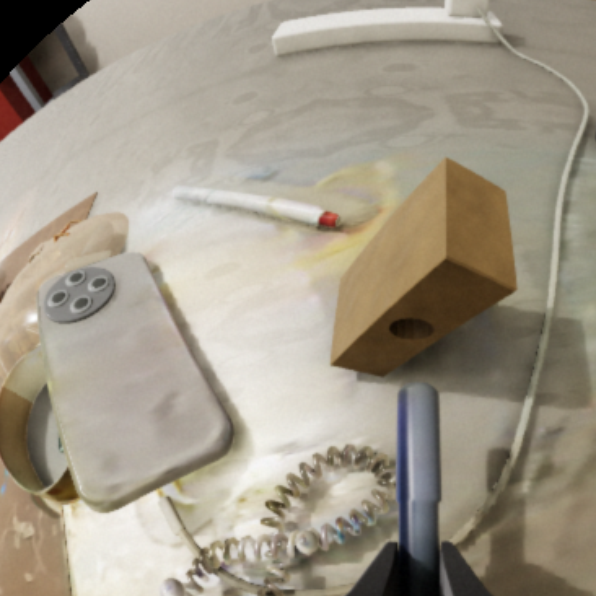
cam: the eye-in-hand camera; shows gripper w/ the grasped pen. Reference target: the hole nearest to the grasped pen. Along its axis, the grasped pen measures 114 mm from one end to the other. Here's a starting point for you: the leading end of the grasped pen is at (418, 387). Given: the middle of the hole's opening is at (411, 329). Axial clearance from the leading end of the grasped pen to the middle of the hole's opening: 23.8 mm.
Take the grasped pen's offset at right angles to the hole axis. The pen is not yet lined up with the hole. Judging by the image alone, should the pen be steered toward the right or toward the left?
Toward the left

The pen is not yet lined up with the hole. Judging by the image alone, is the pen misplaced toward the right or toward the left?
Toward the right

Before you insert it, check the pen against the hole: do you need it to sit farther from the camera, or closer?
Farther

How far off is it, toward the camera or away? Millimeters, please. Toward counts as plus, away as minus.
+6.2 mm

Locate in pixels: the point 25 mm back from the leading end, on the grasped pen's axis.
(418, 468)

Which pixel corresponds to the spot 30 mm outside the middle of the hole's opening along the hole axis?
(408, 412)

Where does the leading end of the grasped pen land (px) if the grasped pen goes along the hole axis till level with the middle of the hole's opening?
(420, 320)

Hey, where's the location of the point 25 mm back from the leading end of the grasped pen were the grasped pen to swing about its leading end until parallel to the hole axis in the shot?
(417, 468)
